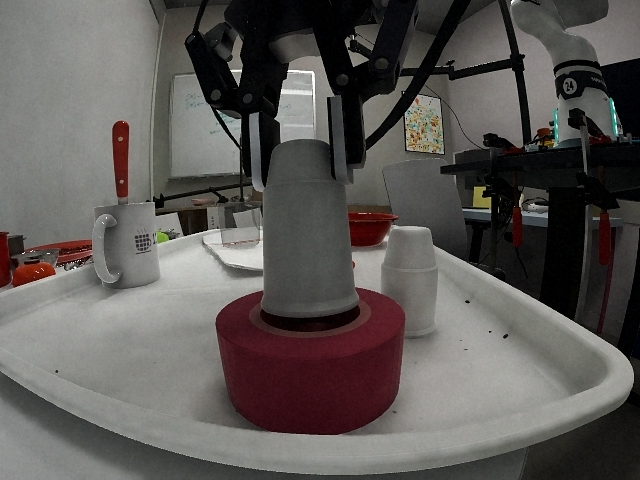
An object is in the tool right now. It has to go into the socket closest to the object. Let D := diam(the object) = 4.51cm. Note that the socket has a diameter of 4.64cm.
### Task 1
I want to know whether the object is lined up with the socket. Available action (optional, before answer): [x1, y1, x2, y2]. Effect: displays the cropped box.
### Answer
[200, 120, 490, 410]
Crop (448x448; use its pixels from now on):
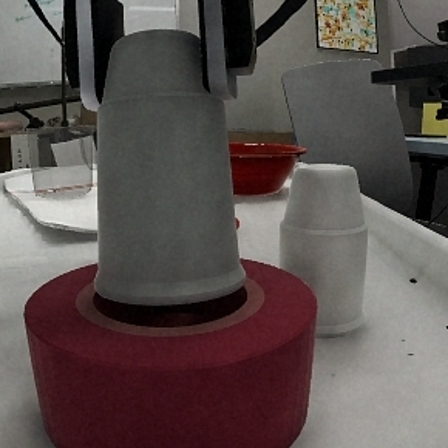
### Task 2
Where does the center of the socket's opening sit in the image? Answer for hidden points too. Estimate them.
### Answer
(170, 294)
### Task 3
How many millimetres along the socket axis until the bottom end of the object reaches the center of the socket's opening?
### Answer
3 mm
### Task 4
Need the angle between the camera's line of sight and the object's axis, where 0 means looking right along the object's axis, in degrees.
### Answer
76°
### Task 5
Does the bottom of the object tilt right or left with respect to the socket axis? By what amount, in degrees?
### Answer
Right, 1°
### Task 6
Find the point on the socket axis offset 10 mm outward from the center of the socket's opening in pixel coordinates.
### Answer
(168, 262)
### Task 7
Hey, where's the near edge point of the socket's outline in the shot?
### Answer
(171, 327)
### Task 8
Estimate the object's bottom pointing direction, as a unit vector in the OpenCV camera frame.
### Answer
[0.05, 1.00, 0.04]
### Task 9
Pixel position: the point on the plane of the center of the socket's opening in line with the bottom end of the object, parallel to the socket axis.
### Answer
(170, 294)
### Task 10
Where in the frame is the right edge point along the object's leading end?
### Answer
(244, 278)
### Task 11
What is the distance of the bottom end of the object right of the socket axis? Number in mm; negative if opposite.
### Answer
0
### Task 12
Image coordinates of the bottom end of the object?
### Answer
(170, 283)
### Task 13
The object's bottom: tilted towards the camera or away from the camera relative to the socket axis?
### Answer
Towards
